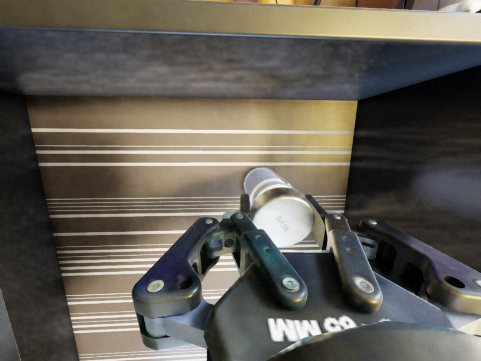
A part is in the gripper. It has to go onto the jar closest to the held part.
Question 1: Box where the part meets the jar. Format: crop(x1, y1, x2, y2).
crop(210, 140, 330, 260)
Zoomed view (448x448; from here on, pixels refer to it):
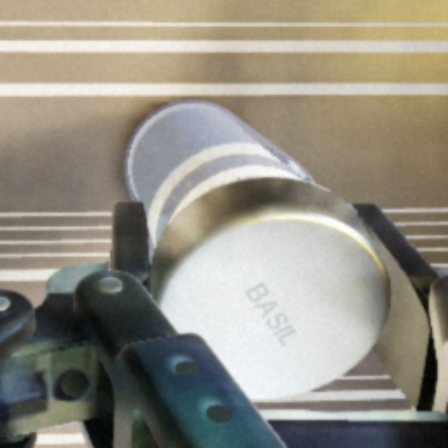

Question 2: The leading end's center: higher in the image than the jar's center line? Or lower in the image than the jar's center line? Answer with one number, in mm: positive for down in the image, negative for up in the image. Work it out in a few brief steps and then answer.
Leading end at (259, 270), jar at (238, 235)
Gap along the axis ≈ 24.2 mm
Pushed straight on, it lands at (233, 232)
Its miss has a component of 2.9 px up in the image
Scale that way ≈ 4.05 px/mm
Offset = 2.9 / 4.05 = 0.7 mm
Answer: -0.7

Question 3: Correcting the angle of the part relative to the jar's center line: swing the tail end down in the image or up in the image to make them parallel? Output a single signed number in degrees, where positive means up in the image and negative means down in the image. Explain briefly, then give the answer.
Leading end at (259, 270)
10 mm back along its center line: (269, 302)
If it were straight, that would be at (272, 290)
The difference has a component of 12.8 px down in the image
At about 4.91 px/mm, that's 12.8 / 4.91 = 2.6 mm
Its tail end leans asin(2.6 / 10) = 15° that way, so its leading end points up in the image
Answer: +15

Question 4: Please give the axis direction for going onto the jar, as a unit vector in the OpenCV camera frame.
[-0.06, -0.21, 0.98]

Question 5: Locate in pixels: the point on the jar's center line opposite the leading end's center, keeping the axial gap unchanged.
(264, 273)
